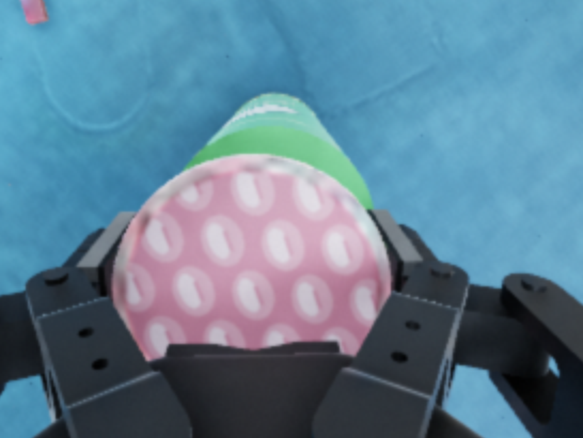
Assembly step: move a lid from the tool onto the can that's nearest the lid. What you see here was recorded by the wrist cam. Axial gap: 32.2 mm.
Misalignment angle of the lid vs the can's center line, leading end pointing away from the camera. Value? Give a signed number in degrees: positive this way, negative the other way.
0
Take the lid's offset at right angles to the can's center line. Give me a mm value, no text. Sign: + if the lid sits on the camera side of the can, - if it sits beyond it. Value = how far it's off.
-5.3
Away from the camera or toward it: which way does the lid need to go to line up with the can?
toward
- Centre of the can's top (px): [270, 231]
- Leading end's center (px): [253, 288]
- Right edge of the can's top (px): [376, 236]
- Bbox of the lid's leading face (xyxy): [116, 154, 388, 410]
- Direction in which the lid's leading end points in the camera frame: [-0.04, -0.16, 0.99]
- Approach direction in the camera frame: [-0.01, -0.17, 0.99]
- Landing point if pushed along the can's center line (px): [257, 247]
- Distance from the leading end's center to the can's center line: 6.7 mm
